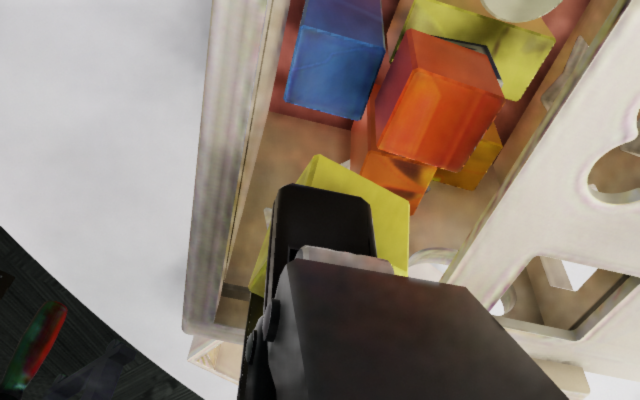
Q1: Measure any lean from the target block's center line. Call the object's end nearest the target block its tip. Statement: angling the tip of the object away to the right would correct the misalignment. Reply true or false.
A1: false
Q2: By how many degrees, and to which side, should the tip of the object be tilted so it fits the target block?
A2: 5° to the left
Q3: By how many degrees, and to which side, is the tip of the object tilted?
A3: 5° to the right
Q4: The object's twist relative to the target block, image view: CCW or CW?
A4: CW
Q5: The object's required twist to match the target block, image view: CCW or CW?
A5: CCW
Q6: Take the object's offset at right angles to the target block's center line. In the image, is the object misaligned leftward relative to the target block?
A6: No
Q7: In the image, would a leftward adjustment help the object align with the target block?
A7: Yes
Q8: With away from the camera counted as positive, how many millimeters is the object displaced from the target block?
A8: 16.0 mm
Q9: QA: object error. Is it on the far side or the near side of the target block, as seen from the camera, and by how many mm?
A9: Far side, 16.0 mm
